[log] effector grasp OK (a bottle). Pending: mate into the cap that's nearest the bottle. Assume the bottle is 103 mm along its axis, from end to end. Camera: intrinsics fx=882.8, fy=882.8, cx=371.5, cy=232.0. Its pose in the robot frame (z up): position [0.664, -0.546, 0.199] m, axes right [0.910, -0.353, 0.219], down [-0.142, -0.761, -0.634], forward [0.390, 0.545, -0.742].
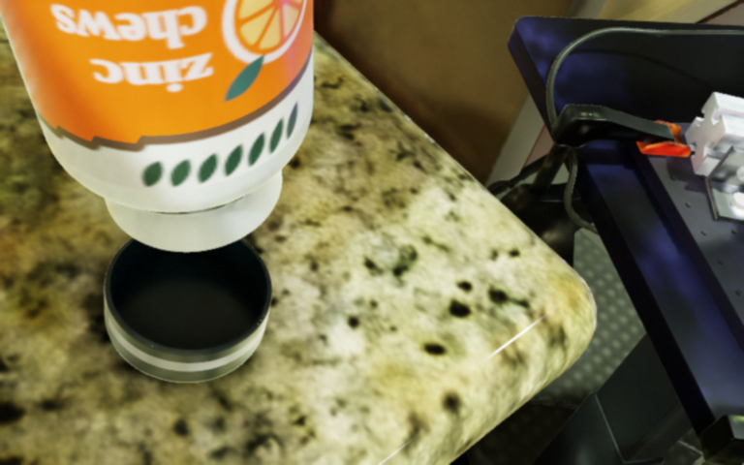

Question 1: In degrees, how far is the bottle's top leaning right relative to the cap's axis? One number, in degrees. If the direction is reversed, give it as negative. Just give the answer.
-10
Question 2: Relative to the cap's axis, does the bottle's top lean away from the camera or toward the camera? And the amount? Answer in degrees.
toward, 3 degrees
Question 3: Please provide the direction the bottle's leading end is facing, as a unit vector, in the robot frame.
[0.18, 0.00, -0.98]
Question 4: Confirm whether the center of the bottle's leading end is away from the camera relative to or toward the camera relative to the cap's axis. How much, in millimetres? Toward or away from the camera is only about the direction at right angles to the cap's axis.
toward, 0.2 mm
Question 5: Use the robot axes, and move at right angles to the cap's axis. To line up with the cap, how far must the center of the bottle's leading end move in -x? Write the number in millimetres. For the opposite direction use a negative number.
-1.6
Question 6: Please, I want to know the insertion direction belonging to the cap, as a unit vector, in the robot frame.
[0.00, 0.00, -1.00]
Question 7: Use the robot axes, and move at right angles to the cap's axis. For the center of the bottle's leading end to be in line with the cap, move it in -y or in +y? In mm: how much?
-y, 0.4 mm
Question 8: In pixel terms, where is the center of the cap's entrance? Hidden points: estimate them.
[190, 283]
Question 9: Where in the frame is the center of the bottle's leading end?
[194, 180]
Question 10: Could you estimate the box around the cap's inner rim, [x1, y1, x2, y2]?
[110, 224, 267, 349]
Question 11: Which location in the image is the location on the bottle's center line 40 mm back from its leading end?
[168, 32]
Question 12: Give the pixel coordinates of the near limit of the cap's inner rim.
[183, 349]
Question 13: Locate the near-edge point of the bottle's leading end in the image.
[187, 252]
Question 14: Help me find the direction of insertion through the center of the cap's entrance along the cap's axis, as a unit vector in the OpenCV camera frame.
[-0.22, 0.63, 0.74]
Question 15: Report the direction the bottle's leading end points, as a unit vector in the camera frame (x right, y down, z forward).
[-0.05, 0.60, 0.80]
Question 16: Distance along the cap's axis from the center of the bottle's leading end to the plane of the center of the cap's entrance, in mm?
36.6 mm
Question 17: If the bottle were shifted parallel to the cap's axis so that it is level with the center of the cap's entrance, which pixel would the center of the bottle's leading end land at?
[183, 283]
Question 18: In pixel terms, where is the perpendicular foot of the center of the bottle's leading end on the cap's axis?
[202, 180]
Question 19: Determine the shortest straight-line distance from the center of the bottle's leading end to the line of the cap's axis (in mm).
1.6 mm
